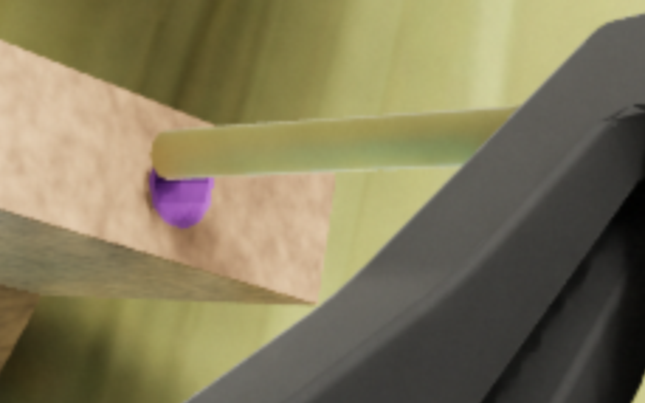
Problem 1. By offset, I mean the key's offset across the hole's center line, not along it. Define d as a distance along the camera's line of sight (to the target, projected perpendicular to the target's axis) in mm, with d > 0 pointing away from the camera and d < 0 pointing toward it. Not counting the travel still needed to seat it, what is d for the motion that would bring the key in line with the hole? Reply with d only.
5.7
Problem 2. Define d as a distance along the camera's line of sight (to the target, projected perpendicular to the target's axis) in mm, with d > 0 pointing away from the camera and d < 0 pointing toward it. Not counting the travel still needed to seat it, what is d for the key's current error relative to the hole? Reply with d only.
-5.7
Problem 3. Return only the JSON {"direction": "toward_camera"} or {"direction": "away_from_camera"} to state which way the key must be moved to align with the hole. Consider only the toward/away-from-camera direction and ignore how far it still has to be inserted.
{"direction": "away_from_camera"}
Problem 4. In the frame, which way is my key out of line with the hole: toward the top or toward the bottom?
top
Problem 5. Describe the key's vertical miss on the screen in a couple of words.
Too far up
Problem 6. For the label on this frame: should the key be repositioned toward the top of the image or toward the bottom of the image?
Bottom
